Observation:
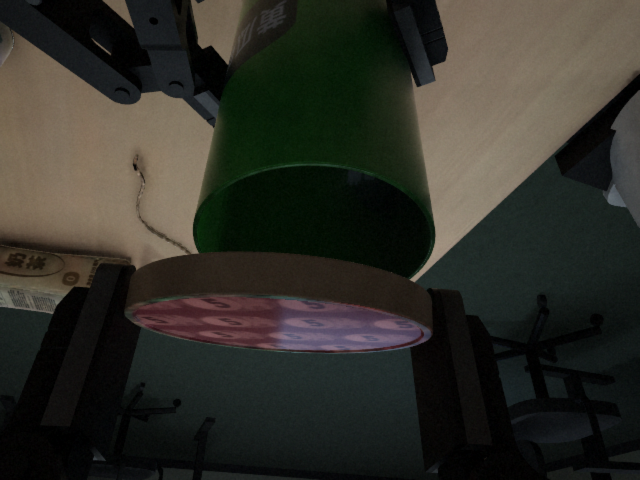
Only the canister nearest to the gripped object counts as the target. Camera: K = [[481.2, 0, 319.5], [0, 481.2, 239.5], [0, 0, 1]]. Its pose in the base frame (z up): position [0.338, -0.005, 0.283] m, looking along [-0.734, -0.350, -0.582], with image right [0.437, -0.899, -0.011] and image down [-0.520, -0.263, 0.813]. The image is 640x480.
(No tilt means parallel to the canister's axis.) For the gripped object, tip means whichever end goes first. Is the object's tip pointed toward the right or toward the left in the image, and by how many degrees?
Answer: Toward the right, 2°
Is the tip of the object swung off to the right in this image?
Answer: Yes.
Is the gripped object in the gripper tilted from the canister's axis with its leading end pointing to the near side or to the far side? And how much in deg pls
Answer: Near side, 15°
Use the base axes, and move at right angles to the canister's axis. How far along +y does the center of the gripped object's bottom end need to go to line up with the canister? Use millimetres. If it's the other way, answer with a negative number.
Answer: -9
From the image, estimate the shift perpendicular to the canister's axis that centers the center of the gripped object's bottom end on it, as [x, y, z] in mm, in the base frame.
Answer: [-2.3, -9.0, 0.0]
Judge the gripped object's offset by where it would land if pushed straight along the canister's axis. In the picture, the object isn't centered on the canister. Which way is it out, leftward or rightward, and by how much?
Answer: Leftward, 7 mm
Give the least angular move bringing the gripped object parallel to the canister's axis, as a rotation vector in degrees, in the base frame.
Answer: [-4, 14, 0]
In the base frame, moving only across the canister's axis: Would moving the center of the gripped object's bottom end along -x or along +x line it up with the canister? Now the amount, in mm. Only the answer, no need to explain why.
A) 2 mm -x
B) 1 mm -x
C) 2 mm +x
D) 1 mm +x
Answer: A
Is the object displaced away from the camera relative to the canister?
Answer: No
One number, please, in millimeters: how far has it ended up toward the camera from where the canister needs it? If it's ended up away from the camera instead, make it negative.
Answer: +6 mm
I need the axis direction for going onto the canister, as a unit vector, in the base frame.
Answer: [0.00, 0.00, -1.00]
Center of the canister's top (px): x=314, y=249
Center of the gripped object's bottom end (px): x=283, y=299
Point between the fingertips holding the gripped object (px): x=283, y=294
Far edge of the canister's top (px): x=309, y=306
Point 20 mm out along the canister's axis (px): x=312, y=314
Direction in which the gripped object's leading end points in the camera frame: [0.05, -0.93, 0.36]
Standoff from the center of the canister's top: 19 mm
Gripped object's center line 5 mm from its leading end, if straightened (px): x=282, y=318
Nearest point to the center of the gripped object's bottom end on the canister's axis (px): x=312, y=311
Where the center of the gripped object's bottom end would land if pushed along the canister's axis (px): x=287, y=236
